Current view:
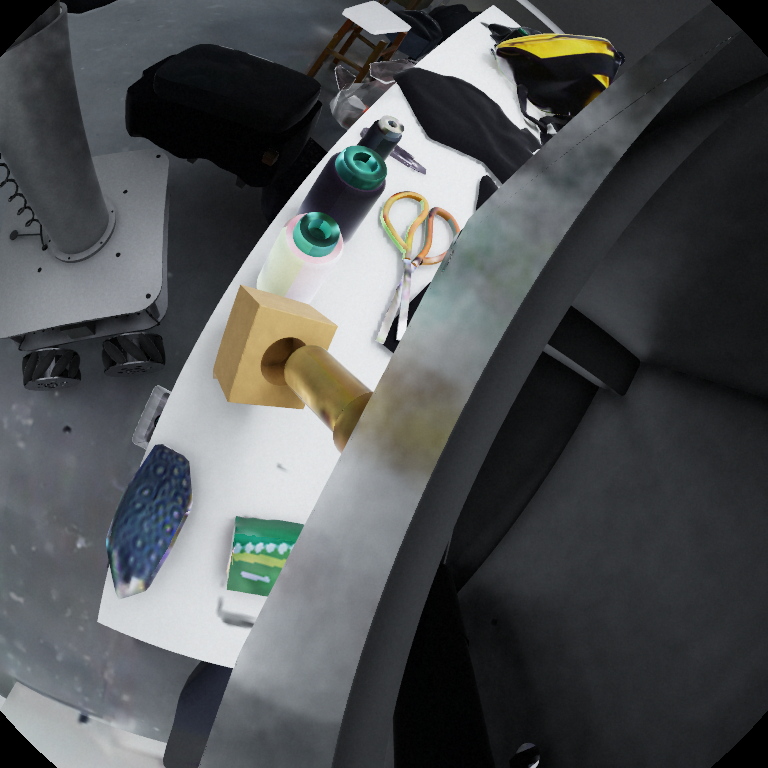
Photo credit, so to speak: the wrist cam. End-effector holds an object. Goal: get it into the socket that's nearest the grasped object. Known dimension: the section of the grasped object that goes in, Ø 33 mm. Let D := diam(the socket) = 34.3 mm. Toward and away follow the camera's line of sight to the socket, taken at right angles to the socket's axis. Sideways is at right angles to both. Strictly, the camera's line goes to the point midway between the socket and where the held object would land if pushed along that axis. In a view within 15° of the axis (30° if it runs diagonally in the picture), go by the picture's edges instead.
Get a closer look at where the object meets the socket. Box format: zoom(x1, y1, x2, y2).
zoom(220, 290, 400, 470)
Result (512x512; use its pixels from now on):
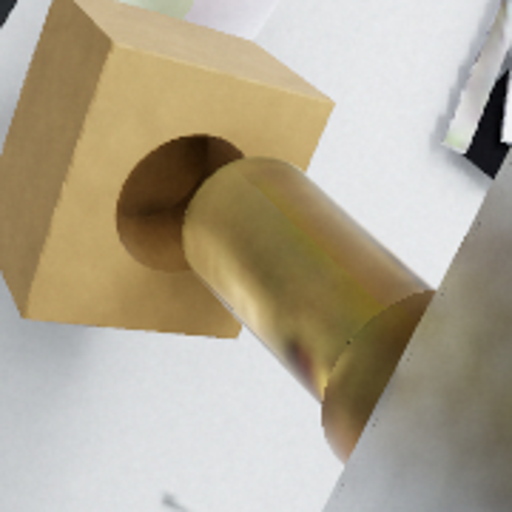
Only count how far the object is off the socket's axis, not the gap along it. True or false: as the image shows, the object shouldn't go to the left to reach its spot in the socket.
False
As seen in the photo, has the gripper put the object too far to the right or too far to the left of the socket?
It has put it too far to the right.
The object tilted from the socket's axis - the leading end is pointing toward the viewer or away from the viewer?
away
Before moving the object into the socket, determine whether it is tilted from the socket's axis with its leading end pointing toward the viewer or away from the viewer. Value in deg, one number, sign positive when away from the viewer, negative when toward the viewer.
5
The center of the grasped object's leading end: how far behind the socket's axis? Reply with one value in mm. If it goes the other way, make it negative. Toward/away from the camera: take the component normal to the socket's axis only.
8.3
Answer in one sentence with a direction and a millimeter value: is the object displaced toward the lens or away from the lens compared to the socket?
It is displaced 8.3 mm away from the lens.
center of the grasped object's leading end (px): (248, 222)
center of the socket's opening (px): (187, 205)
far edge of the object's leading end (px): (286, 265)
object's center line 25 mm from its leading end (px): (295, 269)
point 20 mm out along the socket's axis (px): (222, 247)
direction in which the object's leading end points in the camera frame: [-0.56, -0.42, 0.71]
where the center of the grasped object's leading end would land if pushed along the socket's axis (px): (231, 204)
